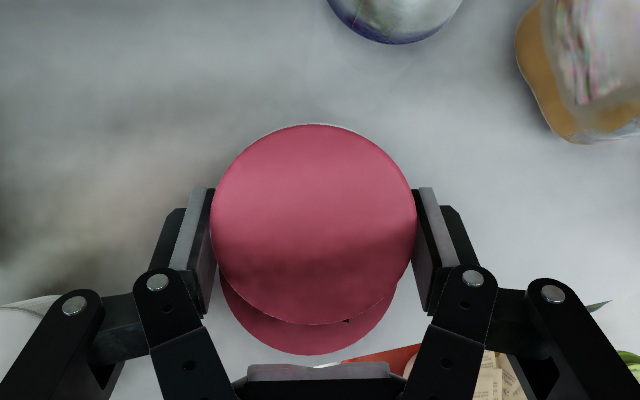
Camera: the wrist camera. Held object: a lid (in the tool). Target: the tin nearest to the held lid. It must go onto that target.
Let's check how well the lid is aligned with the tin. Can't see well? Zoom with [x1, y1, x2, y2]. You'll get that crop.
[50, 10, 440, 400]
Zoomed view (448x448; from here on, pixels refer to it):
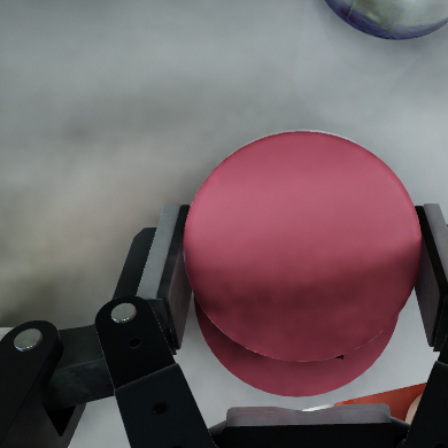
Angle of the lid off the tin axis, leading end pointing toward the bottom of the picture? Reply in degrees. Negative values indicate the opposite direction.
-20
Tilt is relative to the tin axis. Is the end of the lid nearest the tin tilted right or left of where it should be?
right
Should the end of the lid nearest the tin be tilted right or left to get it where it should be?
left
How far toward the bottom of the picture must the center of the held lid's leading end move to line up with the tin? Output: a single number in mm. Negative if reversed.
+12.6
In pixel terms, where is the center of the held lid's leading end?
[302, 245]
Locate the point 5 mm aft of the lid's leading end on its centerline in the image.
[302, 249]
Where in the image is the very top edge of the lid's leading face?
[303, 129]
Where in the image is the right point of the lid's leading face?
[416, 248]
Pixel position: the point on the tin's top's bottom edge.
[299, 397]
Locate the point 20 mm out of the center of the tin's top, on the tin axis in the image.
[307, 289]
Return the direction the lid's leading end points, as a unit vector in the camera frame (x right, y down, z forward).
[-0.02, -0.22, 0.98]
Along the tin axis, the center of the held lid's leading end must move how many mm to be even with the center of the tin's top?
Can't tell exactly when looking along the axis: roughly 5 to 22 mm. A look from the side would settle it.
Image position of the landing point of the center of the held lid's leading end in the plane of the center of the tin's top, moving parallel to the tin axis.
[297, 248]
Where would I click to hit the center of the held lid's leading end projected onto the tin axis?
[305, 289]
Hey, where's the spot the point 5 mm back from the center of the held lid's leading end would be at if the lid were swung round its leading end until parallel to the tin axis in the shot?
[304, 243]
